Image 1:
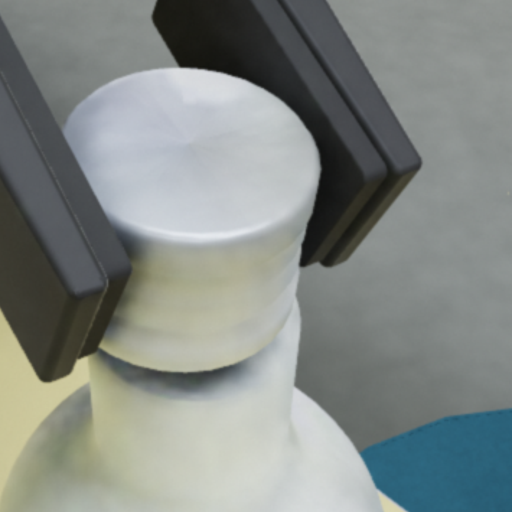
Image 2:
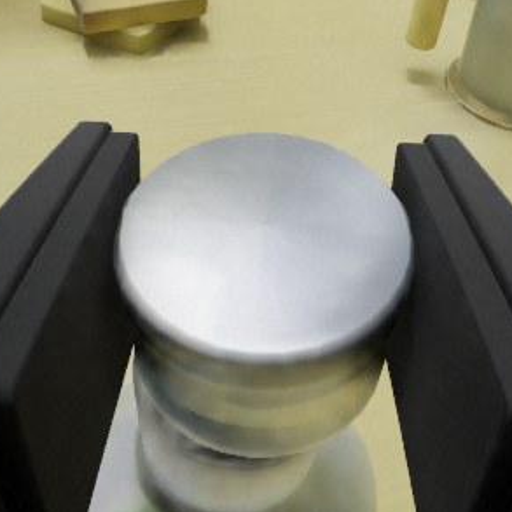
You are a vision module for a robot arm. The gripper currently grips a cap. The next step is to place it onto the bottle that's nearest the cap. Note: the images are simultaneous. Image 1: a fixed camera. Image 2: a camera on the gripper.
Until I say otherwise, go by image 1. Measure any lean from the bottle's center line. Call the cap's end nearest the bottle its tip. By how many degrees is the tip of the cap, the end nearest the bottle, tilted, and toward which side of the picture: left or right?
4° to the left

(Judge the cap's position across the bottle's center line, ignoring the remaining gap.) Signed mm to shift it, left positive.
-2.1 mm

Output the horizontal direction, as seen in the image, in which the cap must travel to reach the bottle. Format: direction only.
right

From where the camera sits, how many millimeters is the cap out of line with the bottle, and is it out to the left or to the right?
2.1 mm, to the left
